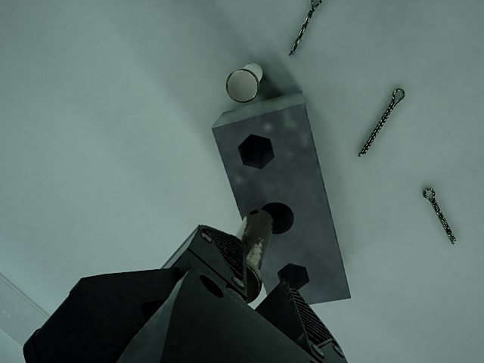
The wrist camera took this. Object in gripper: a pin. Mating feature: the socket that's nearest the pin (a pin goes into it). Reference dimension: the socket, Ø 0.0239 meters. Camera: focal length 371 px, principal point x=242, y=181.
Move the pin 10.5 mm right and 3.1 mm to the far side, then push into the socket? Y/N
No. Tilt the pin's rear end 7 degrees right, pivoting on its leading end. Then make that move, and slide it straight in.
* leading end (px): x=259, y=222
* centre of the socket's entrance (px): x=275, y=218
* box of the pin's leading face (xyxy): [244, 208, 274, 236]
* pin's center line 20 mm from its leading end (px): x=252, y=238
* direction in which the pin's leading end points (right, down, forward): [0.23, -0.34, 0.91]
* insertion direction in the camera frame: [0.12, -0.38, 0.92]
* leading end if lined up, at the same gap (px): x=275, y=229
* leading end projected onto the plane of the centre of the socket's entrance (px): x=260, y=212
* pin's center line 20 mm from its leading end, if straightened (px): x=256, y=239
